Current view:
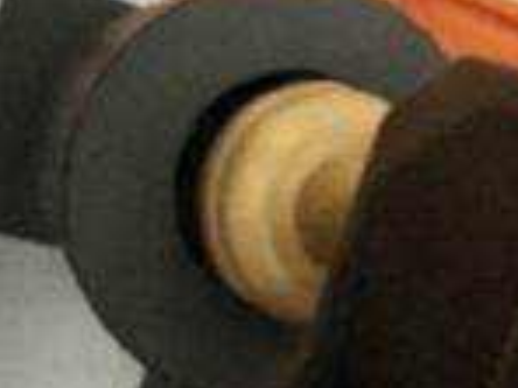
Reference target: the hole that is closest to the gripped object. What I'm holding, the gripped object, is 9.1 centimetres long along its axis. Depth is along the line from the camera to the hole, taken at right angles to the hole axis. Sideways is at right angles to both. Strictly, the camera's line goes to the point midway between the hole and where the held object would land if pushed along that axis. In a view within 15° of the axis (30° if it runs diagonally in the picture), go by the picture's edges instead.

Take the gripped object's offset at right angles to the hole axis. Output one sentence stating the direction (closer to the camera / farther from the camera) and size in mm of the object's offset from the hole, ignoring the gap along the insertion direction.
The object is 1.6 mm farther from the camera.

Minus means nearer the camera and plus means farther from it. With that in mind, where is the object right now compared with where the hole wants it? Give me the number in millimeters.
+1.6 mm

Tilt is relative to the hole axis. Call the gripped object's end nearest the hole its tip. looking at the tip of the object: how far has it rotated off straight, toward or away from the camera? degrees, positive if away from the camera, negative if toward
-5°
